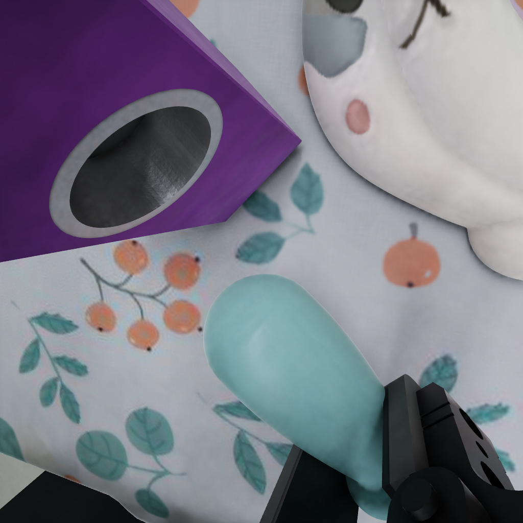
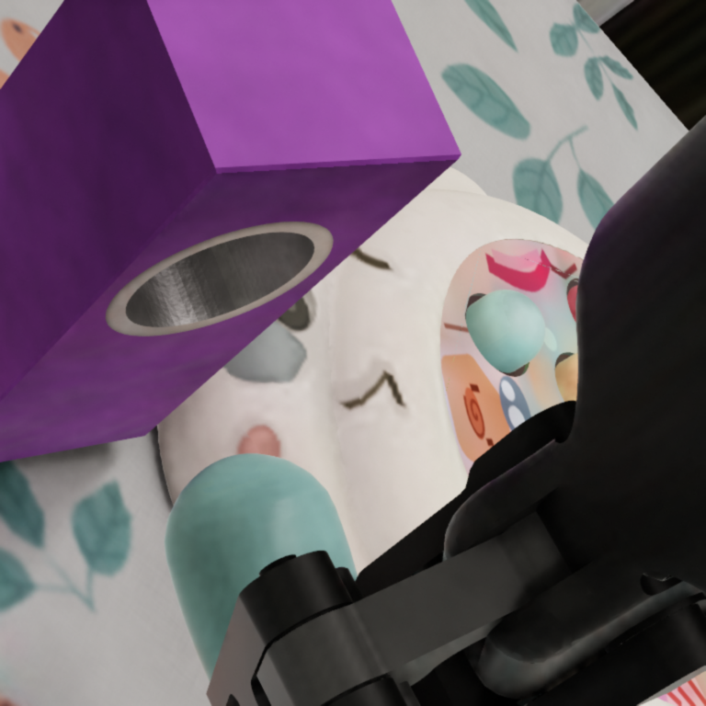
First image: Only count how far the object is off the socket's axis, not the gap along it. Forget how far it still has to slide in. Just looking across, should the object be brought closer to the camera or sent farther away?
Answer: closer

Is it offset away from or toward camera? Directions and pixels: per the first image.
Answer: Away

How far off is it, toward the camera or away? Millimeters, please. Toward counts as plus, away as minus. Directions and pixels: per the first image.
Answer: -10 mm

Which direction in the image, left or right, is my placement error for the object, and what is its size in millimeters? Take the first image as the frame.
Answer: Left, 5 mm

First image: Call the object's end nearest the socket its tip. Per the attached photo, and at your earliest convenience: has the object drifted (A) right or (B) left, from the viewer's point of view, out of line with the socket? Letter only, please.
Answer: B

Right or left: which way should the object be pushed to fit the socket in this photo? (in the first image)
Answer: It should be pushed to the right.

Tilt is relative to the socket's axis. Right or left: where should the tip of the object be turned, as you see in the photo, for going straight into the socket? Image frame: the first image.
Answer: right

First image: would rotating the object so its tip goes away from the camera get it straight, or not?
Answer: yes

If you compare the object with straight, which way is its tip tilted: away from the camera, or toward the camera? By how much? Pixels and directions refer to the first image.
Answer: Toward the camera, 6 degrees

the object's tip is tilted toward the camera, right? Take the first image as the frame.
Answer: yes
